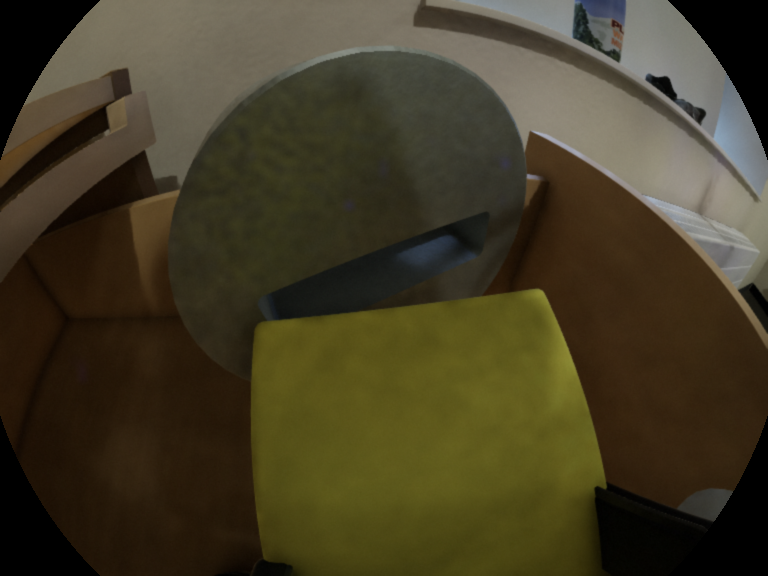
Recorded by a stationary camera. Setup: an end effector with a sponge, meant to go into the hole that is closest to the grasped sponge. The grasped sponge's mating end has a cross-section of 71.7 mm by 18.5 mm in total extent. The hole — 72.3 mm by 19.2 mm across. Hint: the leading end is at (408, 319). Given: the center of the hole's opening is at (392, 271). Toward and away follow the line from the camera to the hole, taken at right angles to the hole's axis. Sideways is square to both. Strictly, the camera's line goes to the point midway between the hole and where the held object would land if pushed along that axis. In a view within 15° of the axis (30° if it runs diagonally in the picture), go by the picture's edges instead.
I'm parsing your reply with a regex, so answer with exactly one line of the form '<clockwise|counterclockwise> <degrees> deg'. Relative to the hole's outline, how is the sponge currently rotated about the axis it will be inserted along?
clockwise 2 deg
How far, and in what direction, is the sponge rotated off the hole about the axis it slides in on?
2 degrees clockwise
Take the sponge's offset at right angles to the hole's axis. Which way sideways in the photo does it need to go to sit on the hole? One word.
right
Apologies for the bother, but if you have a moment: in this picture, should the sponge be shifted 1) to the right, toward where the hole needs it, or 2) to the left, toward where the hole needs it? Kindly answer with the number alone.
1
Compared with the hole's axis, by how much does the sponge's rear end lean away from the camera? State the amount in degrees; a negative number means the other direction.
2
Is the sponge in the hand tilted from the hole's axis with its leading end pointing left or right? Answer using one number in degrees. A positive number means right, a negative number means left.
23
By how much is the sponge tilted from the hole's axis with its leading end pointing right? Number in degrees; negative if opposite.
23
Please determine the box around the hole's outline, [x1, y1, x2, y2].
[254, 208, 491, 344]
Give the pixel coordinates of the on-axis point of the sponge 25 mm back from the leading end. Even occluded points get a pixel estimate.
(429, 421)
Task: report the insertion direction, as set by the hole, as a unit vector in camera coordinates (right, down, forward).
[-0.47, -0.62, 0.63]
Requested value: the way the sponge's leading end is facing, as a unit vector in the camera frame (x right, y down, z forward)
[-0.15, -0.82, 0.55]
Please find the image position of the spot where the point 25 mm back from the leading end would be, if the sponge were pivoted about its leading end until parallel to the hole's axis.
(470, 401)
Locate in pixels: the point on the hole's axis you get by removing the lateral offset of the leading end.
(422, 308)
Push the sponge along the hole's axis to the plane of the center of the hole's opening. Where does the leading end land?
(379, 282)
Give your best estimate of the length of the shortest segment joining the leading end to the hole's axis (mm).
5
